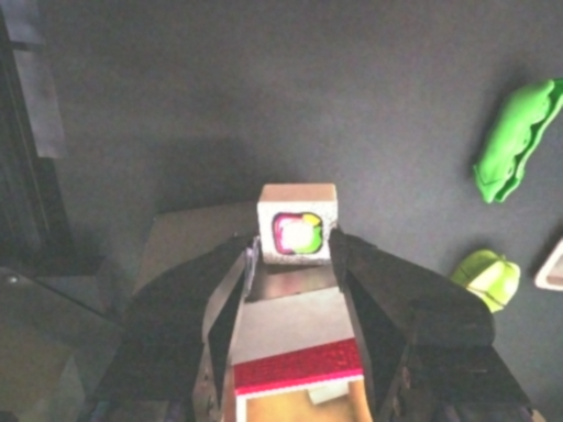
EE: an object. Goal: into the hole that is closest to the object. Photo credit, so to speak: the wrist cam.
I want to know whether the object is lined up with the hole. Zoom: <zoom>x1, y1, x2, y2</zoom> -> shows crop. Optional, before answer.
<zoom>220, 140, 350, 270</zoom>
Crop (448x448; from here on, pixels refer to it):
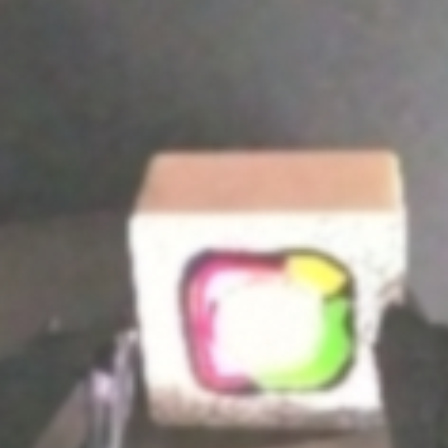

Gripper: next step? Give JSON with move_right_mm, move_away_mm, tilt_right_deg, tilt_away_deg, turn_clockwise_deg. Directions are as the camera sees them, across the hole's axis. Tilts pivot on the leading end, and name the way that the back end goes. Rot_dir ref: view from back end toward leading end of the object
{"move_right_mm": -0.2, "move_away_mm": -0.4, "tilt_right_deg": -1, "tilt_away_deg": -1, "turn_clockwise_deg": -17}

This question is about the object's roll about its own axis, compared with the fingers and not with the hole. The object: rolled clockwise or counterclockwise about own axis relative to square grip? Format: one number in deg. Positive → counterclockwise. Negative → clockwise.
-6

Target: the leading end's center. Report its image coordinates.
(276, 387)

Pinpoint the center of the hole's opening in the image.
(275, 397)

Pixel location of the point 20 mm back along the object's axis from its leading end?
(273, 279)

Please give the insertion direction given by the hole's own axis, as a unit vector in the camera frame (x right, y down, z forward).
[0.06, 0.87, 0.50]

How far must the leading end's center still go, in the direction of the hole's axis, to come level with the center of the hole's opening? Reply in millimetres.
1.8 mm

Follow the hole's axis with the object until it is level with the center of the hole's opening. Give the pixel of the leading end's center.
(276, 395)

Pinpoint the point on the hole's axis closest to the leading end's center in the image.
(275, 388)

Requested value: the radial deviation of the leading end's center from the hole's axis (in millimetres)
0.5
